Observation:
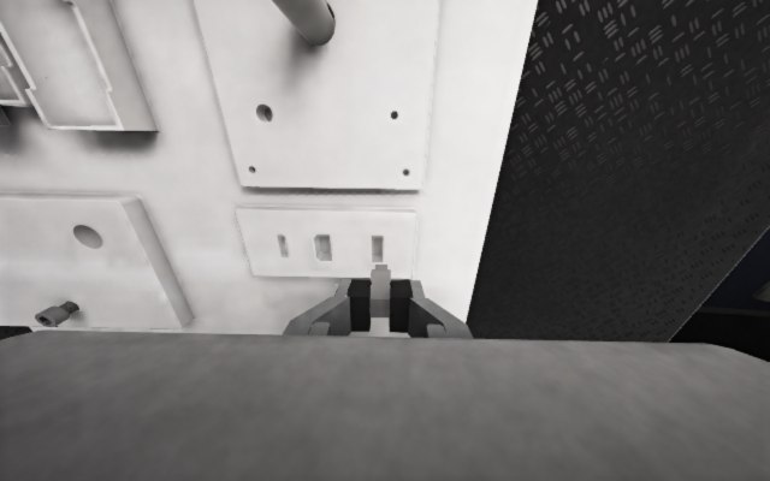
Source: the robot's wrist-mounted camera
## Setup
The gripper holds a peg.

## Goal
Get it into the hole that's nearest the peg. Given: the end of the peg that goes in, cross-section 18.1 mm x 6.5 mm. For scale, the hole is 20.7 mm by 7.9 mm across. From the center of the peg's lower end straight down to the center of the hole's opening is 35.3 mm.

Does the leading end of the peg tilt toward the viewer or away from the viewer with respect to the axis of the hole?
Away
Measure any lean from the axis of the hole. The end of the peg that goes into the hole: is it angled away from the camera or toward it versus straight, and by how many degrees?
Away from the camera, 6°
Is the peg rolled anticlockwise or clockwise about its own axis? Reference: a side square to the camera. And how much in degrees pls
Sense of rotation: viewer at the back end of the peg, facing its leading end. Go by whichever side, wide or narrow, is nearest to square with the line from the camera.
2 degrees anticlockwise
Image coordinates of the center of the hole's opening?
(377, 249)
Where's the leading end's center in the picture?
(381, 279)
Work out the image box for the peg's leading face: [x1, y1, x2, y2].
[375, 264, 387, 294]
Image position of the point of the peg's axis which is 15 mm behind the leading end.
(380, 295)
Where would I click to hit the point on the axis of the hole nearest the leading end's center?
(374, 279)
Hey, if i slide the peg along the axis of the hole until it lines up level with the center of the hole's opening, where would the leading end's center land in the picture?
(382, 249)
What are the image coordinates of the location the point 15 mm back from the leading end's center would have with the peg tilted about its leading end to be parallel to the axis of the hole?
(380, 297)
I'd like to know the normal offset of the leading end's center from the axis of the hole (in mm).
3.7
